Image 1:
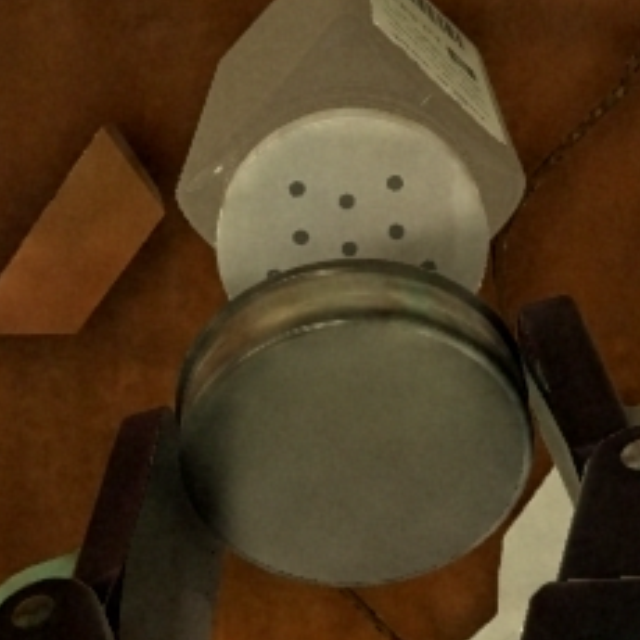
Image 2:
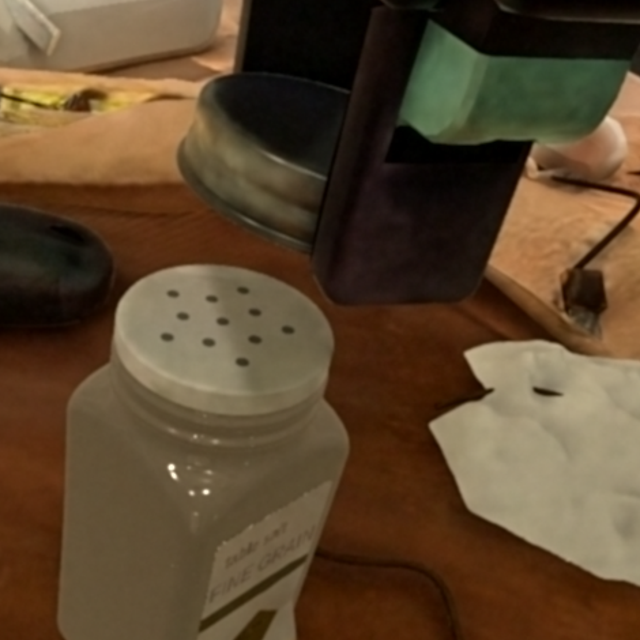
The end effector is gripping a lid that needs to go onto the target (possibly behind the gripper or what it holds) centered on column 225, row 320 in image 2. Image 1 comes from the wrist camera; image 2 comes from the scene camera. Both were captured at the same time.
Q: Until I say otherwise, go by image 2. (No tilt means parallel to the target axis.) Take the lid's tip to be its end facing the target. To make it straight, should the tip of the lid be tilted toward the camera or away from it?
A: The tip should be tilted 3.0° away from the camera.
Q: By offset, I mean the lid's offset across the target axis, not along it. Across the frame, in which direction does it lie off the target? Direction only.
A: right
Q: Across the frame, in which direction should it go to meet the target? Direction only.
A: left
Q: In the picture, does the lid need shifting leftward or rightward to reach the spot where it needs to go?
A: It needs shifting leftward.
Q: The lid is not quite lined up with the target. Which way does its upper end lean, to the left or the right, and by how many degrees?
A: To the right, 8.9°
